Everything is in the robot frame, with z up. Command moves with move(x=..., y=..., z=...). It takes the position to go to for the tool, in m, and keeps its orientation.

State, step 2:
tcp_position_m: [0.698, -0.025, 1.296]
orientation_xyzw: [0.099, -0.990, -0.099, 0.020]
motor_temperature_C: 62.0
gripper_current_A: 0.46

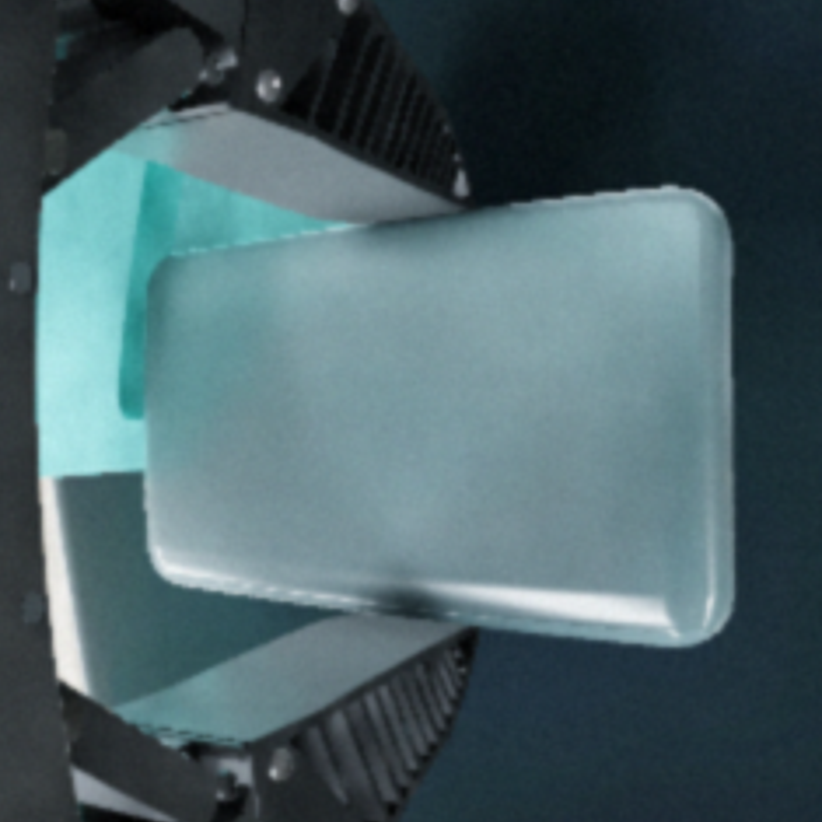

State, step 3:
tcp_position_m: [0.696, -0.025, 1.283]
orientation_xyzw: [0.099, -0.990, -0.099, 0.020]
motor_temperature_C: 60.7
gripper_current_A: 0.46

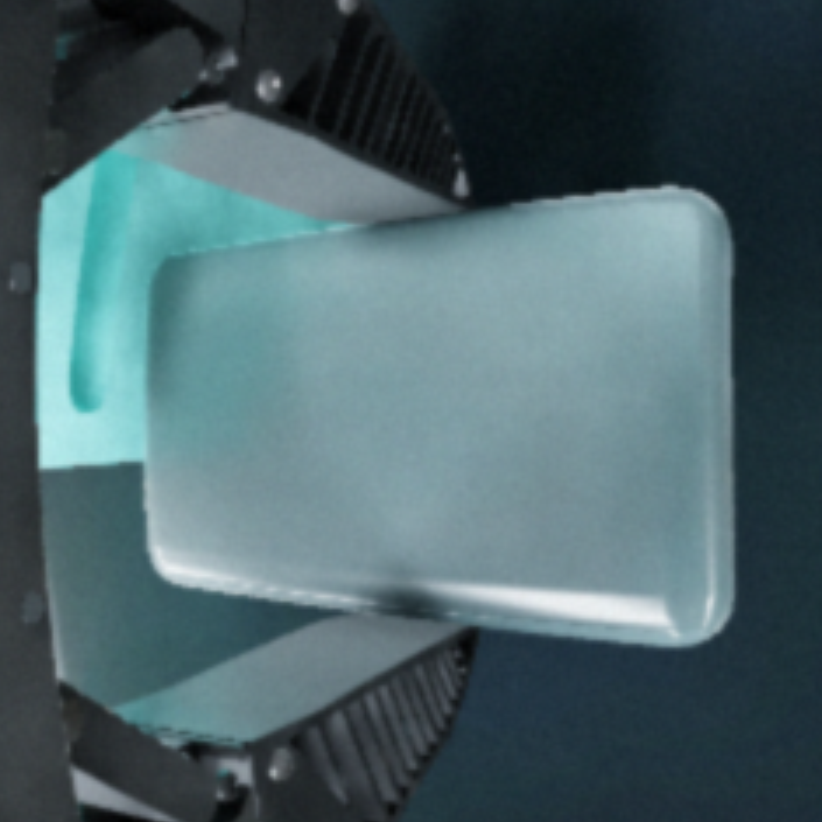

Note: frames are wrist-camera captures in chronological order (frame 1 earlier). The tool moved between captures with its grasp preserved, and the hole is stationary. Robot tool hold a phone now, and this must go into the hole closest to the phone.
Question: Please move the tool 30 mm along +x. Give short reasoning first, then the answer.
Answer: Now at [0.696, -0.025, 1.283]
Move by [0.030, 0.000, 0.000]
x: 0.696 + 0.030 = 0.726
y: -0.025 + 0.000 = -0.025
z: 1.283 + 0.000 = 1.283
Answer: move(x=0.726, y=-0.025, z=1.283)
